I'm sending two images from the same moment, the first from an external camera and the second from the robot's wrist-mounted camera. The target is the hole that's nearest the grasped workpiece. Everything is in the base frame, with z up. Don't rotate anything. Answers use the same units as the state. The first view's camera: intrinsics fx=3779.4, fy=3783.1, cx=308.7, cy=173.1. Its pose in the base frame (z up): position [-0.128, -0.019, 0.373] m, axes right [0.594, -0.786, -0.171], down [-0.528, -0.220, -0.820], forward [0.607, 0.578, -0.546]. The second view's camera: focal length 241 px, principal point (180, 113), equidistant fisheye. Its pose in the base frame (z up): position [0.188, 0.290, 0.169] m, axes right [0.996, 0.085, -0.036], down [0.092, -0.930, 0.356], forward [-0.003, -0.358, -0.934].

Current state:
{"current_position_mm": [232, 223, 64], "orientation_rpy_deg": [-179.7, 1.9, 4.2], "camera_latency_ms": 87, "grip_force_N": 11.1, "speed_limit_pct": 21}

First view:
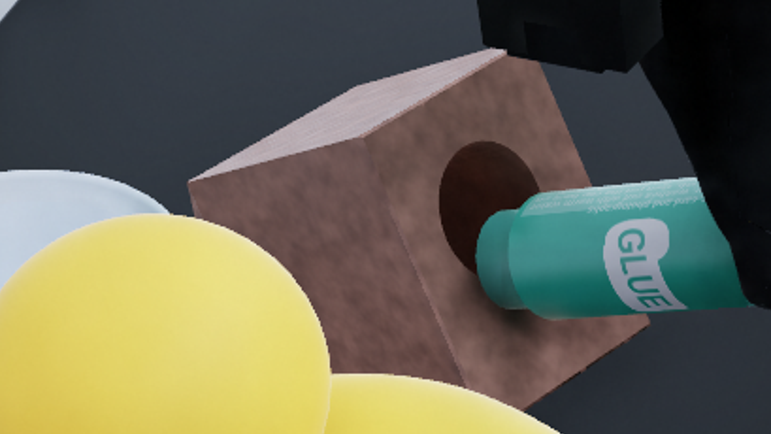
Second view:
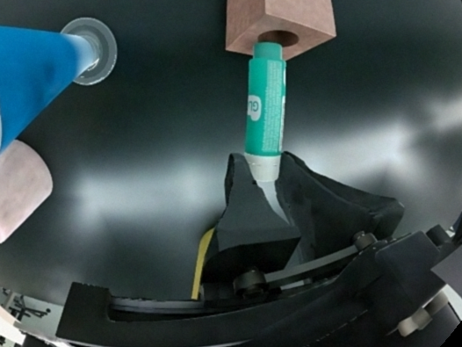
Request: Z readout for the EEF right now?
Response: 64 mm
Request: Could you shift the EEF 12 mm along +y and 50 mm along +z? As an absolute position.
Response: [232, 235, 114]
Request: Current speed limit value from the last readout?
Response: 21%
